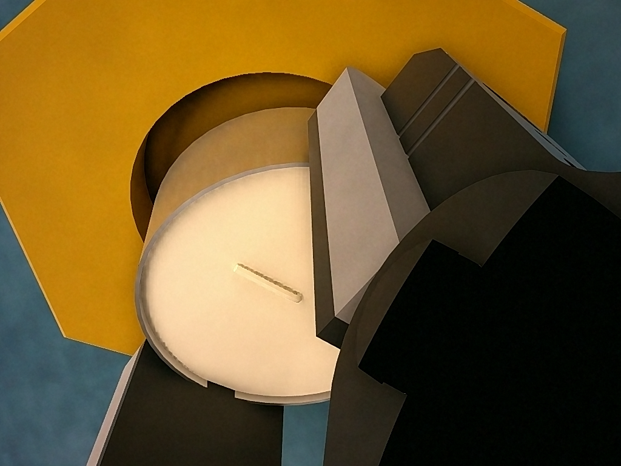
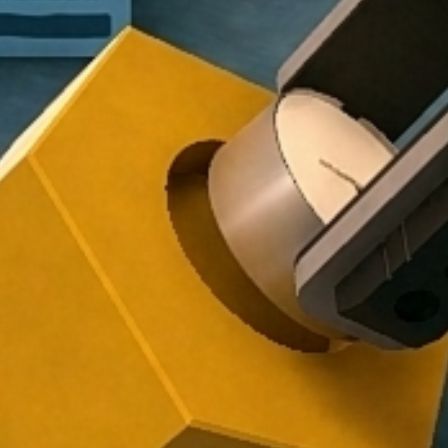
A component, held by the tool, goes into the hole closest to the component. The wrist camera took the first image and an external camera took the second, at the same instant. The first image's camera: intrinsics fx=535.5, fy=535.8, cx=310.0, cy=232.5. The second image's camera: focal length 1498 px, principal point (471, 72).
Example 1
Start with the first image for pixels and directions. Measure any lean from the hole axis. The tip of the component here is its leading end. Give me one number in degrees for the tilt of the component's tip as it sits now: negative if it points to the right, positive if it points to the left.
+3.9°
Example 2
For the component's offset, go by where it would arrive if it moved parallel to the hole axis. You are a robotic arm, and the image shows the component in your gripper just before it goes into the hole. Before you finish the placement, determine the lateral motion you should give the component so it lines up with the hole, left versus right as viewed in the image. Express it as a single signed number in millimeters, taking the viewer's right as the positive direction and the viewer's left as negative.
-2.4 mm
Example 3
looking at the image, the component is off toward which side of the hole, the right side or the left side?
the right side
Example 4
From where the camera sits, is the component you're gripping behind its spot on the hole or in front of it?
Behind
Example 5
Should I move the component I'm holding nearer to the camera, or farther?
I should move it nearer.
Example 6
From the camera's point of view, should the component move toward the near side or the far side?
Toward the near side.
